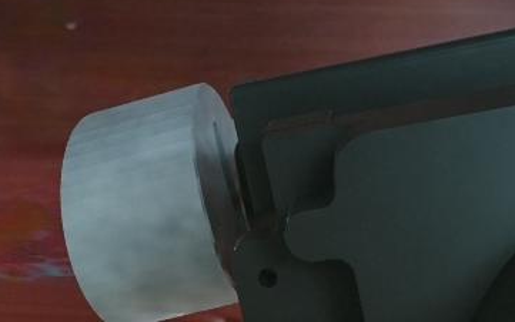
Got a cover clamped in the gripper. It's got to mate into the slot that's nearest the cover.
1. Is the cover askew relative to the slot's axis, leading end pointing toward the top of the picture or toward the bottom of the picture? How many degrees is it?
Up, 1 degree

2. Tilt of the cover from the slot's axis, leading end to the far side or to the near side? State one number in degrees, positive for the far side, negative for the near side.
-9

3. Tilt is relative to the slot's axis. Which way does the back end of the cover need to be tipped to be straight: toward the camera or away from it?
The back end needs to be tipped toward the camera.

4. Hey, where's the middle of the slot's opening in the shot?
(230, 184)

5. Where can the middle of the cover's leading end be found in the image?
(243, 202)

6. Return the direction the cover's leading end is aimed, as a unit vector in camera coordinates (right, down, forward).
[-0.98, 0.22, -0.04]

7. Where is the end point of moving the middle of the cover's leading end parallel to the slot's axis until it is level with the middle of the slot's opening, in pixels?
(234, 204)
